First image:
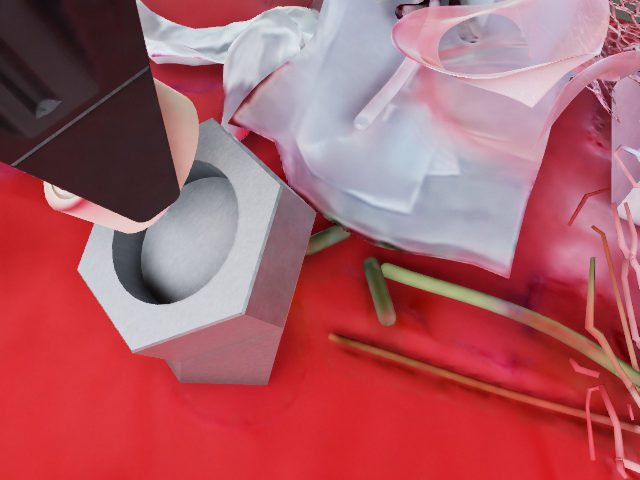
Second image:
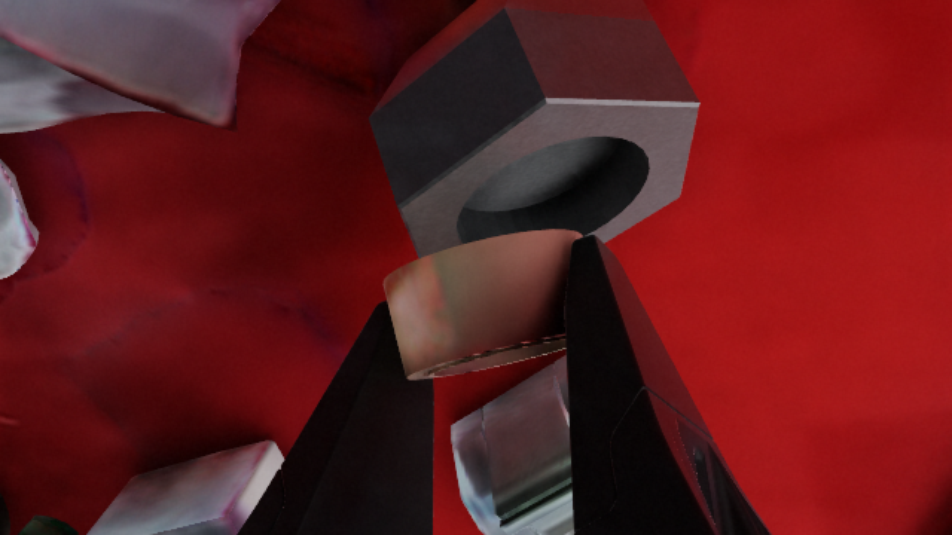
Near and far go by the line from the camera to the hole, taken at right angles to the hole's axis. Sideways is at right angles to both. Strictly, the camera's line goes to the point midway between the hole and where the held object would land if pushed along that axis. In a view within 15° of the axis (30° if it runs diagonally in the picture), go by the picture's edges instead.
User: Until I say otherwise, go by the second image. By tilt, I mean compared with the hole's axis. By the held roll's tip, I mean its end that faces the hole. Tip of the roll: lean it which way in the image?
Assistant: Left
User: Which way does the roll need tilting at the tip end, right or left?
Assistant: Left
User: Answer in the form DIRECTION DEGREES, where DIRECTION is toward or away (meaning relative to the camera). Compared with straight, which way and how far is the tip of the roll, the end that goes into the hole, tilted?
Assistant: toward 13.1
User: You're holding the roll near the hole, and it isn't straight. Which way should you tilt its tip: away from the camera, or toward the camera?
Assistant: away
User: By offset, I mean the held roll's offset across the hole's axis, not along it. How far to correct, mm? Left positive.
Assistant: -16 mm
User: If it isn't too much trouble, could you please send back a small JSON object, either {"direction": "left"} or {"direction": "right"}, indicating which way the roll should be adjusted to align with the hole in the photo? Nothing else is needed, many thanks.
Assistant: {"direction": "right"}
